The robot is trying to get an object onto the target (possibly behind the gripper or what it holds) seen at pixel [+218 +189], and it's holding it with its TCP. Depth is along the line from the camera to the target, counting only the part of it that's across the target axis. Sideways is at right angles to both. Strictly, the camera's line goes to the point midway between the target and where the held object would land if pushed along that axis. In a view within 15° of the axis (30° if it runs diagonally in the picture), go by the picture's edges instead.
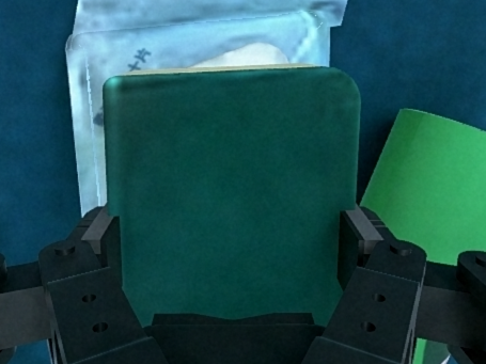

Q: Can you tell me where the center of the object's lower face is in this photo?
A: (227, 204)

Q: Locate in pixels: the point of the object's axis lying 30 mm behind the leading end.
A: (231, 237)

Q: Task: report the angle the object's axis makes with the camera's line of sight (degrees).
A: 20.3°

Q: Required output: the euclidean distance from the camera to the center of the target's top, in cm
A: 18.7 cm

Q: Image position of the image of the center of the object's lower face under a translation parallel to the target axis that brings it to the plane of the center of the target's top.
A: (219, 190)

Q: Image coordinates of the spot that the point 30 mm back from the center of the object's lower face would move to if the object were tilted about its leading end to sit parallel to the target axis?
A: (243, 235)

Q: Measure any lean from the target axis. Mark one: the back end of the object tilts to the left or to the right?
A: left

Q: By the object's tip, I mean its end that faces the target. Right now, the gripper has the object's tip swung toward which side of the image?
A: Right
